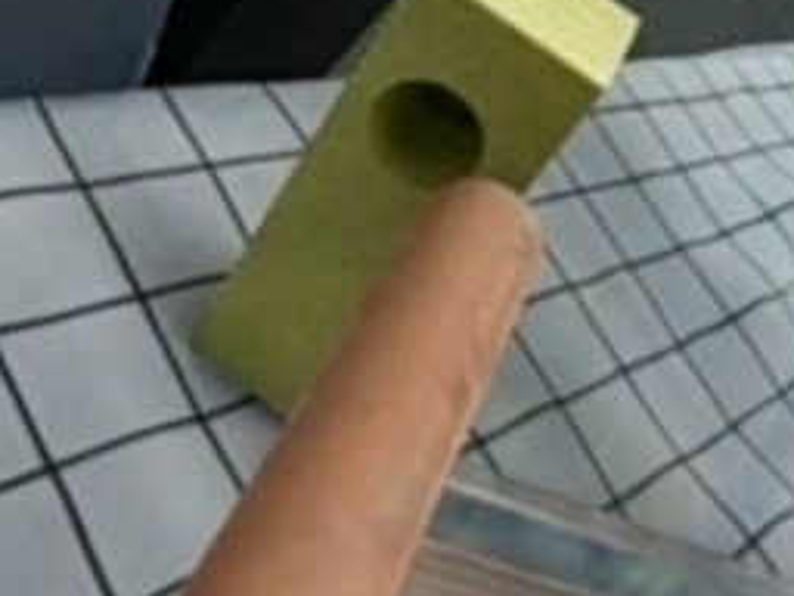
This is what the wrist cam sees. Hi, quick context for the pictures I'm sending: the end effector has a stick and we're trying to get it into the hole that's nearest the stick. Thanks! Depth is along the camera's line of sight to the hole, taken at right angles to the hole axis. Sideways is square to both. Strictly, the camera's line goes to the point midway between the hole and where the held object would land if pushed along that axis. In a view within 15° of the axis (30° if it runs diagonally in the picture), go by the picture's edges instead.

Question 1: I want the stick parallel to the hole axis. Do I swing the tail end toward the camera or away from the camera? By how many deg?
toward, 1°
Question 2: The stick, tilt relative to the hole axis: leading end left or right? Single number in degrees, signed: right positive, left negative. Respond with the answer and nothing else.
-1
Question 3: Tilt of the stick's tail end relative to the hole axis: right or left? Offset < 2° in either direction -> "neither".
neither
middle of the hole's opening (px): (424, 136)
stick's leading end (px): (481, 232)
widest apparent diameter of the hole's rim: 124 px
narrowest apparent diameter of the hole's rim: 104 px
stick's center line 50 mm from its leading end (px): (404, 378)
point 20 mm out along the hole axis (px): (395, 176)
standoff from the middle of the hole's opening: 27 mm
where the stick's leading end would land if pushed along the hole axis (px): (515, 173)
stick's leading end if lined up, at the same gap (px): (384, 192)
